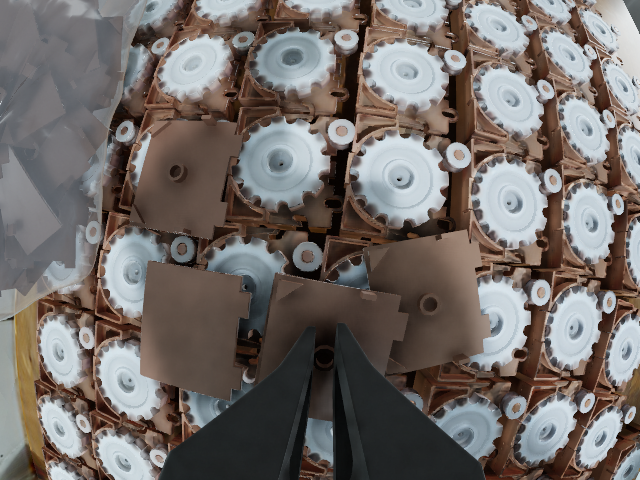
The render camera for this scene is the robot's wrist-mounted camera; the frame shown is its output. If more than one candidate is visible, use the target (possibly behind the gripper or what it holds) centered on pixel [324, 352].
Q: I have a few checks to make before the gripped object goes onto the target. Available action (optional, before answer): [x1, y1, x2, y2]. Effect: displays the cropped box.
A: [200, 230, 450, 480]
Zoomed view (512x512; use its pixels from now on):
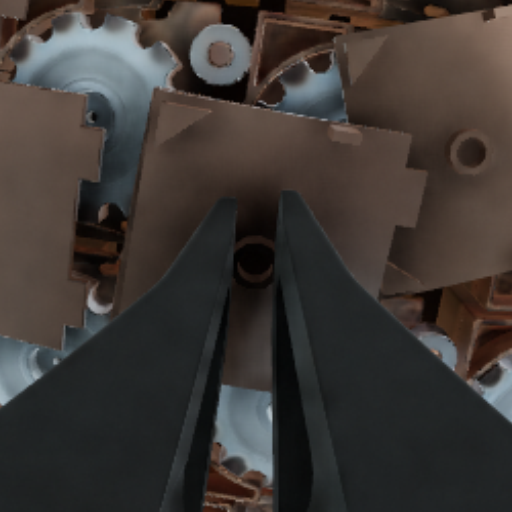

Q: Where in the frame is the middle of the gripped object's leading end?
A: [268, 258]

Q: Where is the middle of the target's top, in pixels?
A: [254, 250]

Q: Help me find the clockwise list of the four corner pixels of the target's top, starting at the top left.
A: [152, 83], [413, 135], [350, 396], [103, 346]

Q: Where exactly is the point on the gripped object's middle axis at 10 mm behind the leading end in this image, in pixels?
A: [269, 276]

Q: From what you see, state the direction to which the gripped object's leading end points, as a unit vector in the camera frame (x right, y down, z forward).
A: [0.02, 0.04, 1.00]

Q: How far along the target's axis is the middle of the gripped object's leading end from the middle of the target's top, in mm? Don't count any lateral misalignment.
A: Can't tell exactly from nearly end-on: about 1 to 15 mm. A side view would settle it.

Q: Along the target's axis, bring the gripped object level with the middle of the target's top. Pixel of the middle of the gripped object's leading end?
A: [268, 251]

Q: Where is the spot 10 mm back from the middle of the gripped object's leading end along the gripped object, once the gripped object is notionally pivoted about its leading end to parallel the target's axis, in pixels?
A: [267, 273]

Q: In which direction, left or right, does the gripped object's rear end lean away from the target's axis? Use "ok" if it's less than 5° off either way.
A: ok

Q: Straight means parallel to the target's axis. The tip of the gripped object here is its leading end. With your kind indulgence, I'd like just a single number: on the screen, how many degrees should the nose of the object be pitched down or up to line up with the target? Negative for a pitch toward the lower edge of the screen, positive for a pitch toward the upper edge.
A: -4°

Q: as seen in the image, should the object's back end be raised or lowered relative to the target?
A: it should be raised.
